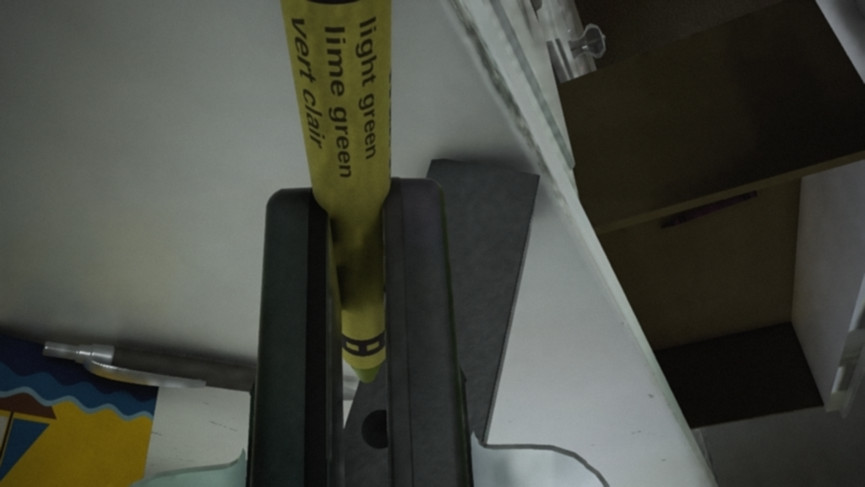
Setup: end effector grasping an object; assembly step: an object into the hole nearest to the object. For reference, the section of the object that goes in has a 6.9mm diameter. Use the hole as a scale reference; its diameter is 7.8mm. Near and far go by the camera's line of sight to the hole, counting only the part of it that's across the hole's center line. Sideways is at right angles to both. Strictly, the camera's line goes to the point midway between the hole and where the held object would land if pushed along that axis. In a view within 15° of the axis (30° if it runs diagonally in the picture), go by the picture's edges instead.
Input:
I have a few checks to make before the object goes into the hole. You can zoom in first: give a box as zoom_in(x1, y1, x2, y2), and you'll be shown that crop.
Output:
zoom_in(320, 297, 510, 487)
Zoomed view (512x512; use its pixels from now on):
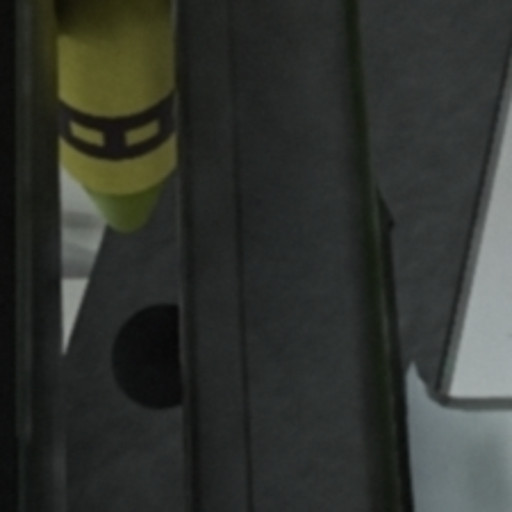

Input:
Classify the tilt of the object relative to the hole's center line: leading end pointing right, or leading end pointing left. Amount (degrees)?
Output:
left, 5.8°

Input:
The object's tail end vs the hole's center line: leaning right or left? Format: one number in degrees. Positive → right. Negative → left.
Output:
5.8
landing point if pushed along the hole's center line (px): [166, 308]

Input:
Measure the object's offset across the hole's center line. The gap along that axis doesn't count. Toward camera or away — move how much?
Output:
3.2 mm toward the camera.

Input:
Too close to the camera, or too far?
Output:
Too far.
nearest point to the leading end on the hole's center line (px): [123, 265]
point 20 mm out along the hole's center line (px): [127, 275]
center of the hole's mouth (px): [163, 355]
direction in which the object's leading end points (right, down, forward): [-0.06, 0.53, 0.85]
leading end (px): [127, 211]
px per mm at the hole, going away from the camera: 13.1
